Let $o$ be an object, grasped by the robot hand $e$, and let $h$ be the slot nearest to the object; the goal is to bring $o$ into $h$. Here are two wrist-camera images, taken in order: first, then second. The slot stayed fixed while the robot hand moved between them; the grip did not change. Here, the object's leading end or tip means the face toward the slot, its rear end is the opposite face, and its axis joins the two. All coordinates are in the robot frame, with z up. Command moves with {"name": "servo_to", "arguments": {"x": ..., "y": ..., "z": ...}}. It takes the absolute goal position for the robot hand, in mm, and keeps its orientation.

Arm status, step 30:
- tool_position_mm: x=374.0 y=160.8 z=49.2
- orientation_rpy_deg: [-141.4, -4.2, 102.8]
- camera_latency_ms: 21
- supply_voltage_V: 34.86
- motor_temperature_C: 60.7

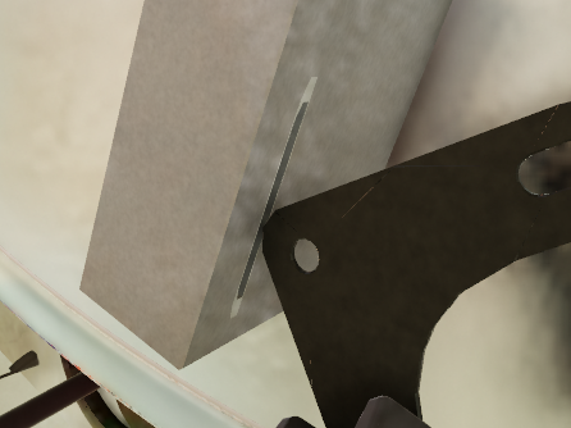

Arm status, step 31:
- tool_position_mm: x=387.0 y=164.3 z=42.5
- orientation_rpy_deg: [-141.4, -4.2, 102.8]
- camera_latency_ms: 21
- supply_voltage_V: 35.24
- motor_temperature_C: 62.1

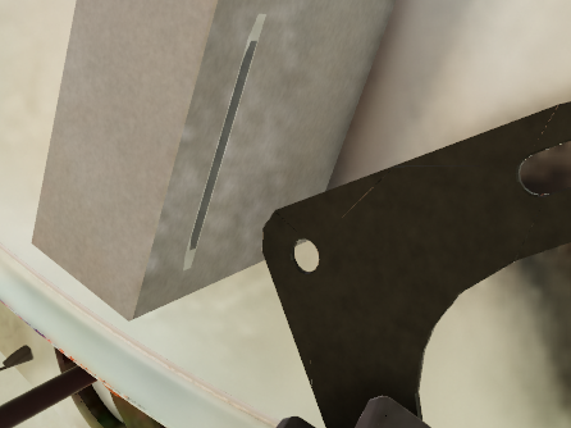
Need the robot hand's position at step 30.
x=374.0 y=160.8 z=49.2
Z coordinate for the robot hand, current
42.5
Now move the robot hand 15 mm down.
{"name": "servo_to", "arguments": {"x": 387.0, "y": 164.3, "z": 27.5}}
